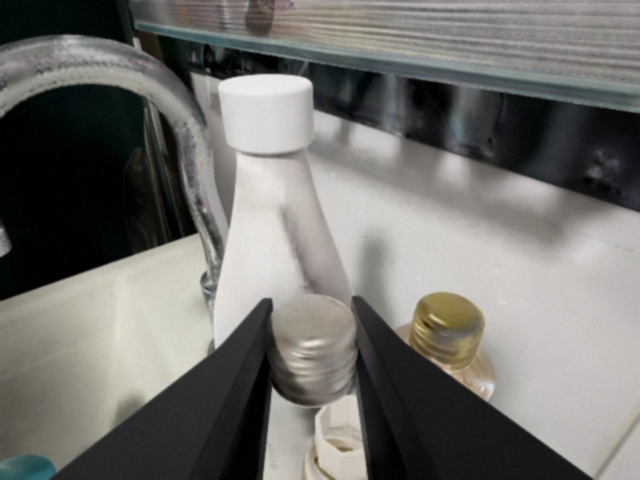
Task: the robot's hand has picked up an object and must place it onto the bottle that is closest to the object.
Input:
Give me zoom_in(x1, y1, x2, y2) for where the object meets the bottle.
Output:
zoom_in(170, 230, 420, 480)
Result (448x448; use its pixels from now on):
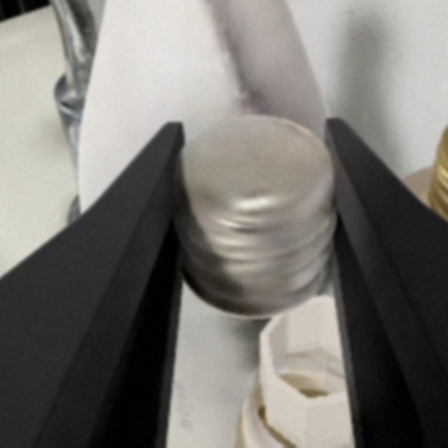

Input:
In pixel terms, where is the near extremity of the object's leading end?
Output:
(250, 318)

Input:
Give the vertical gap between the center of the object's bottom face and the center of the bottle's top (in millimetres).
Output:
19

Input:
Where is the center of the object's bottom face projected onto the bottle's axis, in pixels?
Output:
(321, 281)

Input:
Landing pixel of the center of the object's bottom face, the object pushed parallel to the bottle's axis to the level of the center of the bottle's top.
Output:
(256, 313)

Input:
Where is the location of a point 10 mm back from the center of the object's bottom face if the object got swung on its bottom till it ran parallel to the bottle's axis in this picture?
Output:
(254, 207)

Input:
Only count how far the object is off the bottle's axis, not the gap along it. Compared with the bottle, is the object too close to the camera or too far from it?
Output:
Too far

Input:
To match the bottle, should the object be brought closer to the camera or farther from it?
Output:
Closer

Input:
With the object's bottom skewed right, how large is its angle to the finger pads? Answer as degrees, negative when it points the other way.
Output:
-2

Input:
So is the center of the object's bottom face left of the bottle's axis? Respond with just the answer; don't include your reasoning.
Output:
yes

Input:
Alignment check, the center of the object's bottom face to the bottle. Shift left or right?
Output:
right
